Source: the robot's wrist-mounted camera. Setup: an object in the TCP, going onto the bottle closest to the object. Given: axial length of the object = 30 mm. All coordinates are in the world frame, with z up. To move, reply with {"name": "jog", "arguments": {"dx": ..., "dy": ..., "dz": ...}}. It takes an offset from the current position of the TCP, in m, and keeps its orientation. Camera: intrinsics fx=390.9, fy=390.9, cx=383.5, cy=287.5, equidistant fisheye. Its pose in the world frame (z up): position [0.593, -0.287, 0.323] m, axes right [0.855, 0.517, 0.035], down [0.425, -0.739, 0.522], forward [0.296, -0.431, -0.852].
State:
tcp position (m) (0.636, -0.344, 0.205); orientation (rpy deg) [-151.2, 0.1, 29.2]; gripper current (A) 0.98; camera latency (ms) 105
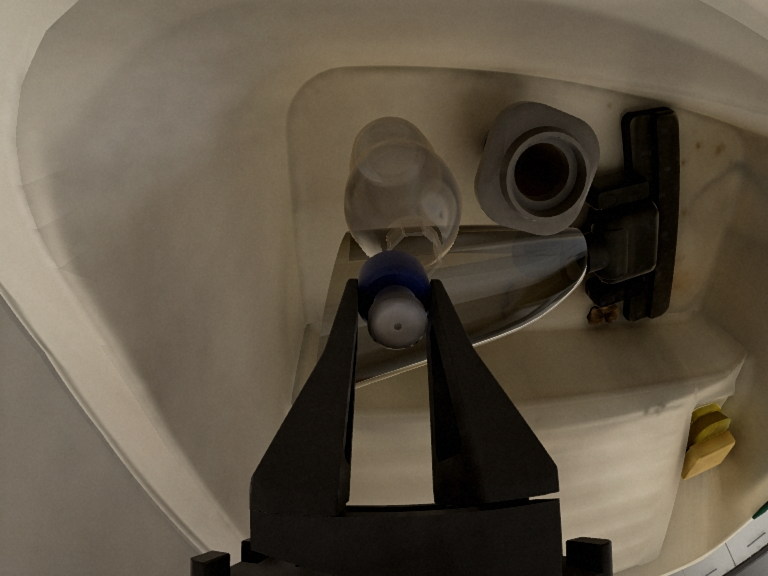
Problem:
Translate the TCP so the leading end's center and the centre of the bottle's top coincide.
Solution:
{"name": "jog", "arguments": {"dx": 0.002, "dy": 0.012, "dz": -0.003}}

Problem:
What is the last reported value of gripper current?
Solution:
0.98 A
